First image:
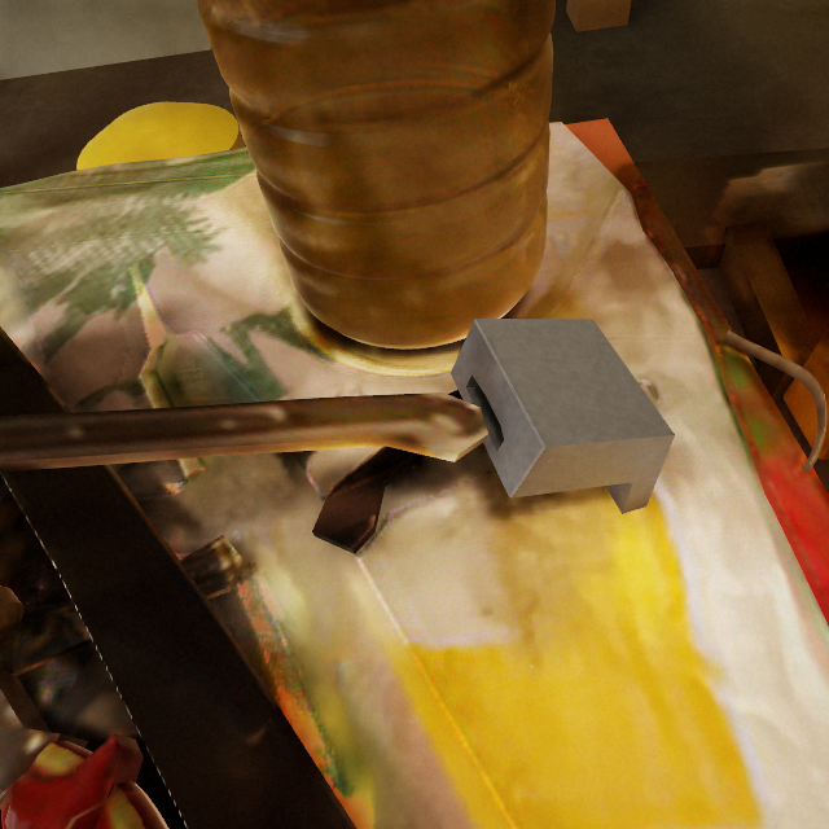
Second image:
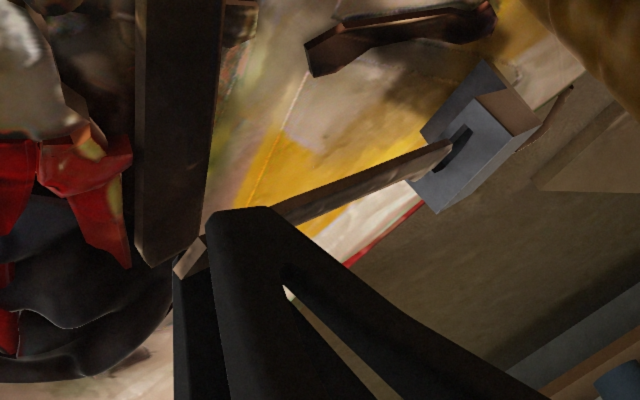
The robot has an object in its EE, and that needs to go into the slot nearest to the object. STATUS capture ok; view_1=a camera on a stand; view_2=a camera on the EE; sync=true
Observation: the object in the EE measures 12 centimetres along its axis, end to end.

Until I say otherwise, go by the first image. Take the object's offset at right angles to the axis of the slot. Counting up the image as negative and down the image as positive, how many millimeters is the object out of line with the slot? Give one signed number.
+2.5 mm

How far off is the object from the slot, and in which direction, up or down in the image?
2.5 mm down

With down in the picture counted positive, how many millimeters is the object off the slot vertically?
2.5 mm

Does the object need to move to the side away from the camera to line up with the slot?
Yes
